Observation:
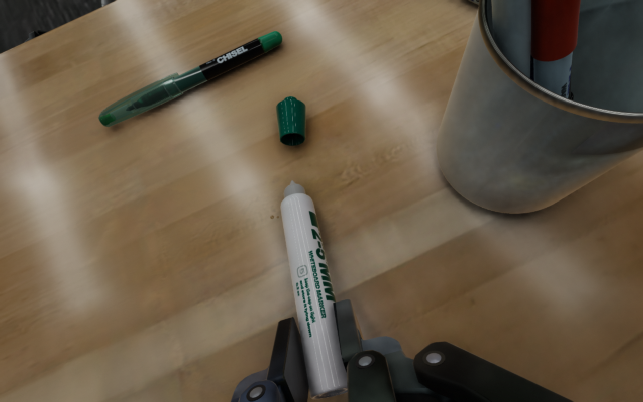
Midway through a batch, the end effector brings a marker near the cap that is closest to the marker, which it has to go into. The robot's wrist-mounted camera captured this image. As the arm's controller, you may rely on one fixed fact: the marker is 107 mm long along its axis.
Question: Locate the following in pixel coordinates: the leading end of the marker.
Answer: [292, 181]
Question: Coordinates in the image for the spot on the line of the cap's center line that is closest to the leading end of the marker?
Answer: [294, 180]
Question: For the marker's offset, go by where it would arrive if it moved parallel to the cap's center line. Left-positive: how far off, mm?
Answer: 1.6 mm
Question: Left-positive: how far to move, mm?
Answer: -1.6 mm
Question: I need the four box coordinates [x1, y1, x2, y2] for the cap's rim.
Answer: [280, 133, 304, 145]
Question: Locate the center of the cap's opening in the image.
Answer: [292, 139]
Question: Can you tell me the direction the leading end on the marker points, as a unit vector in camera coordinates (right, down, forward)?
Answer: [-0.20, -0.79, 0.59]
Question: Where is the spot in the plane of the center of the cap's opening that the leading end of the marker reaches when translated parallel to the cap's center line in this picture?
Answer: [289, 140]
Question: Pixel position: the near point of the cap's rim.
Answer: [292, 133]
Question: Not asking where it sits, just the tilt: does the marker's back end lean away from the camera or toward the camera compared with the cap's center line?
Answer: Toward
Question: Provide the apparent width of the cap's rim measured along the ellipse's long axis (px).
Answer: 23 px
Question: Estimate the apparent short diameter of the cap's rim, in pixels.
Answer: 12 px
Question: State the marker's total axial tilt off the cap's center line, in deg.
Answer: 18°
